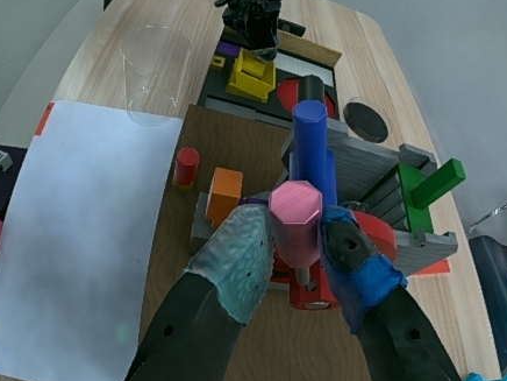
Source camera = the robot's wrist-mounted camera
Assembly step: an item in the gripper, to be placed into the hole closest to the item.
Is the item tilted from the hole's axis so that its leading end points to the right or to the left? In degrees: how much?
12° left
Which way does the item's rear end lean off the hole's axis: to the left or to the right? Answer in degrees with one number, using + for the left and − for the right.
-12
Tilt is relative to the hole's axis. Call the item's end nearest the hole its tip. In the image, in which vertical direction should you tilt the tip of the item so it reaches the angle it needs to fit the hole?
Up
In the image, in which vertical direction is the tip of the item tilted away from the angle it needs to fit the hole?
Down
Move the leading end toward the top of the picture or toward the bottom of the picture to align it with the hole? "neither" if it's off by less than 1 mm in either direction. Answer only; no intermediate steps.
Up
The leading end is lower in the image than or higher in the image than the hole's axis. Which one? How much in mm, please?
1.5 mm lower
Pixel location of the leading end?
(303, 280)
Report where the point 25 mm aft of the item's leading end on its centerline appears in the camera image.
(300, 256)
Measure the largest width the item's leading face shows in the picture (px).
12
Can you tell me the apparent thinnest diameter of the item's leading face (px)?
11
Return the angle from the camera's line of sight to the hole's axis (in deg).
20
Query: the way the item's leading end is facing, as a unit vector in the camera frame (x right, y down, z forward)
[-0.01, 0.59, 0.81]
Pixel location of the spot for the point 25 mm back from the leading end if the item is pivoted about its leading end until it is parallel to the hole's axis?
(283, 260)
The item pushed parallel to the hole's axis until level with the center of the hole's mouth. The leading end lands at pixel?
(310, 288)
